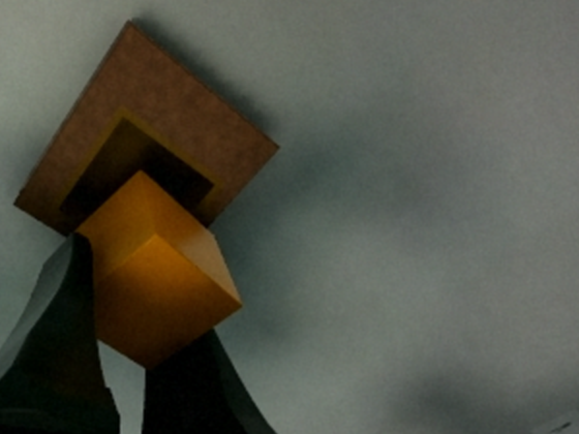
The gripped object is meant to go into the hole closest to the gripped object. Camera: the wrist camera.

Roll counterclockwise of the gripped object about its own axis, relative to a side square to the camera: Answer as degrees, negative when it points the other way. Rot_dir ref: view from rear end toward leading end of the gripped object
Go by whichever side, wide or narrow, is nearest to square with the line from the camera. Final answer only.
35

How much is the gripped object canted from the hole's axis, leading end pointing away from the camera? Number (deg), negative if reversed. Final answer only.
-8

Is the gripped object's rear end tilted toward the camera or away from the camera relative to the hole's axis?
Away

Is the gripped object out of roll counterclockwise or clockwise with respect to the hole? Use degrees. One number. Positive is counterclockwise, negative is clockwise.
-9

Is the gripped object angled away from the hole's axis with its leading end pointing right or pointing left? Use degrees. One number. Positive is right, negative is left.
-3

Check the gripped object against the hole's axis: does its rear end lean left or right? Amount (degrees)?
Right, 3°

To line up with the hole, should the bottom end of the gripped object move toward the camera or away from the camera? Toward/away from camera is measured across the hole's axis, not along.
Toward

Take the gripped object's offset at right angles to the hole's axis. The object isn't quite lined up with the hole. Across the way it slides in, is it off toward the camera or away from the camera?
away
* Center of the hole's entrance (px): (135, 197)
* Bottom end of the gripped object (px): (138, 238)
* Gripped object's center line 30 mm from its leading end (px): (148, 290)
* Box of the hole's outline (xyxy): [57, 115, 215, 265]
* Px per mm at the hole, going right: 2.8
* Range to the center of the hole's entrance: 16.6 cm
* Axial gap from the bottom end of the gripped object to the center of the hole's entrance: 4 mm
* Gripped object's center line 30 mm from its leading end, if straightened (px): (142, 280)
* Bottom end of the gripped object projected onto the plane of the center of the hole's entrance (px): (138, 233)
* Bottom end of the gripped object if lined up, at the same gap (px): (135, 201)
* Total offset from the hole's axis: 15 mm
